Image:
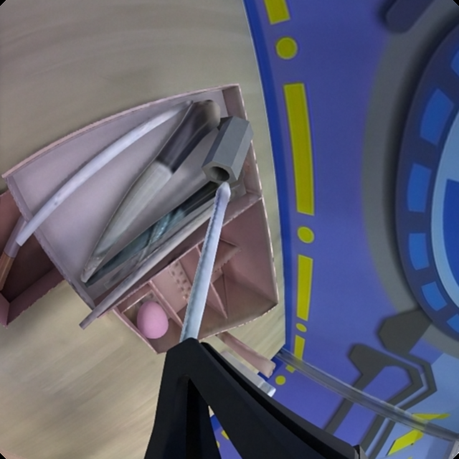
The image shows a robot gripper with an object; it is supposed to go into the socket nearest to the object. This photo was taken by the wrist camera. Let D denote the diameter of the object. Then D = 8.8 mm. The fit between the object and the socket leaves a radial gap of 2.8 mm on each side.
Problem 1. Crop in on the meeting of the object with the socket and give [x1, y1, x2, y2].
[180, 140, 280, 240]
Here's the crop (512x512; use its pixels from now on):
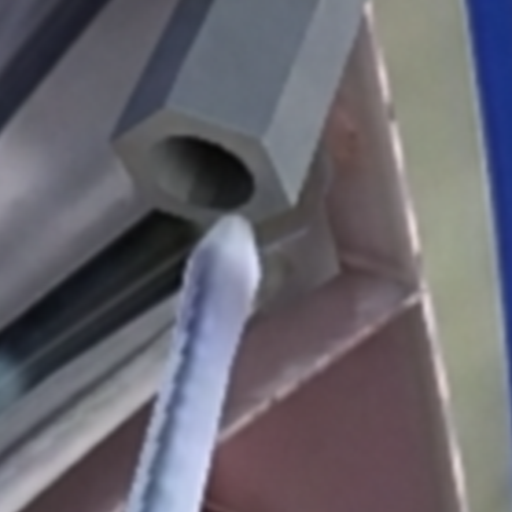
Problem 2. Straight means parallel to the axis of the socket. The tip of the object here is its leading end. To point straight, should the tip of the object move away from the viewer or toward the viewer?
toward
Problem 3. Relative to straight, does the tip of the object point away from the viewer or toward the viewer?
away
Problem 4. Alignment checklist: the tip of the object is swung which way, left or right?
left
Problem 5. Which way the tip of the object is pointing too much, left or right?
It points too much to the left.
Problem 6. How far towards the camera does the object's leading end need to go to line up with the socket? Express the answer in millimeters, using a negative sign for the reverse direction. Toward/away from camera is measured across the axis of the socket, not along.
3.4
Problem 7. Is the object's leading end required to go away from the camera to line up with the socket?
no
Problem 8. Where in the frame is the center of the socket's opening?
[200, 174]
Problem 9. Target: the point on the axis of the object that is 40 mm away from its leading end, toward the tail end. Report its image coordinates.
[168, 485]
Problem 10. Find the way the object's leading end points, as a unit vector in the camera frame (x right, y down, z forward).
[0.16, -0.79, 0.59]
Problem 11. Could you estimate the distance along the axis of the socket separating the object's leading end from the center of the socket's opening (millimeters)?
3.2 mm
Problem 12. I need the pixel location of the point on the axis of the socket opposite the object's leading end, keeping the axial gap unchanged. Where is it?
[192, 193]
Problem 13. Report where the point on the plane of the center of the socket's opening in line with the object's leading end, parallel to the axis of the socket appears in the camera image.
[242, 206]
